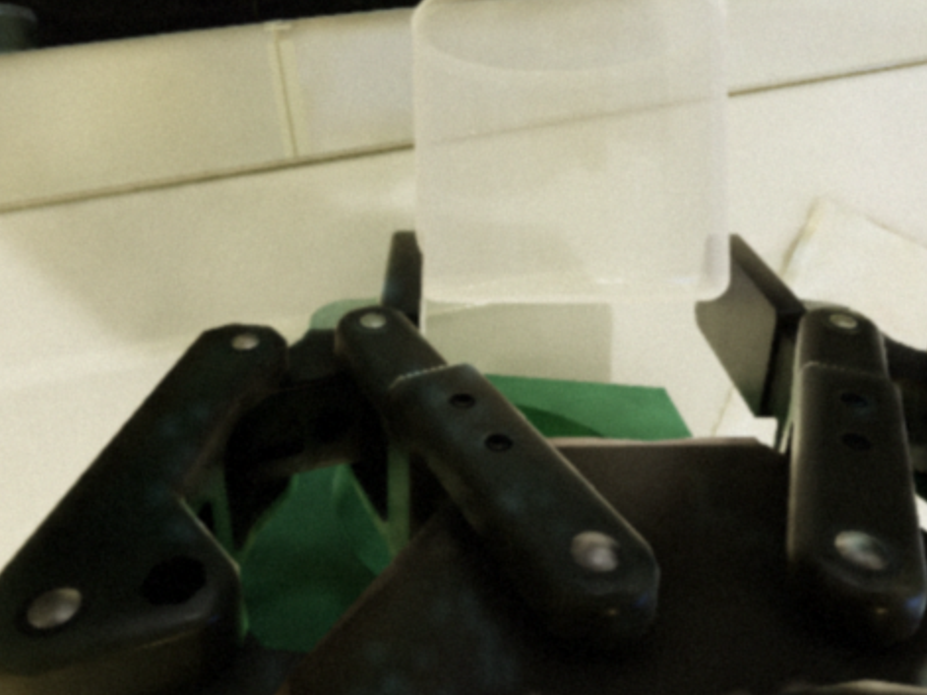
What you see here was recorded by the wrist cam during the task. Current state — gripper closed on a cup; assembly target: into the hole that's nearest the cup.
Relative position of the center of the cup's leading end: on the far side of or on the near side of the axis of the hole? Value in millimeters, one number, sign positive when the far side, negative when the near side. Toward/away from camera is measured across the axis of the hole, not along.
18
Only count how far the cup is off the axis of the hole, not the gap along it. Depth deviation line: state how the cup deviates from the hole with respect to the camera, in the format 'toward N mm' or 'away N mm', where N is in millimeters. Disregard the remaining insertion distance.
away 18 mm
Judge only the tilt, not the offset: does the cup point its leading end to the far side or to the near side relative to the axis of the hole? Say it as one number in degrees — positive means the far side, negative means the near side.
-24
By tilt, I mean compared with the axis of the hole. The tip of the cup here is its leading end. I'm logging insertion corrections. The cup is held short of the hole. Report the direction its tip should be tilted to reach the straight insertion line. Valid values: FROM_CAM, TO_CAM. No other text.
FROM_CAM
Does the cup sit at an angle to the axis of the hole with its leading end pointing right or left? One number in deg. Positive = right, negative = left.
11
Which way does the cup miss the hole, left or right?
right
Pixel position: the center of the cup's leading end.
(569, 301)
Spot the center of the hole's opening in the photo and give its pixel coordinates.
(506, 493)
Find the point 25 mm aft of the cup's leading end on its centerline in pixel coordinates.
(567, 179)
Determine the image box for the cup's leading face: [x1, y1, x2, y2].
[422, 297, 723, 303]
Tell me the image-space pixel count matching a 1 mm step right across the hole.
5.1
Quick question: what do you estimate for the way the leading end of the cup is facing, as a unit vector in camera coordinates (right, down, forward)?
[0.00, 0.99, -0.10]
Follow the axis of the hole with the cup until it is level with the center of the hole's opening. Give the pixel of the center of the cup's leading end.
(542, 447)
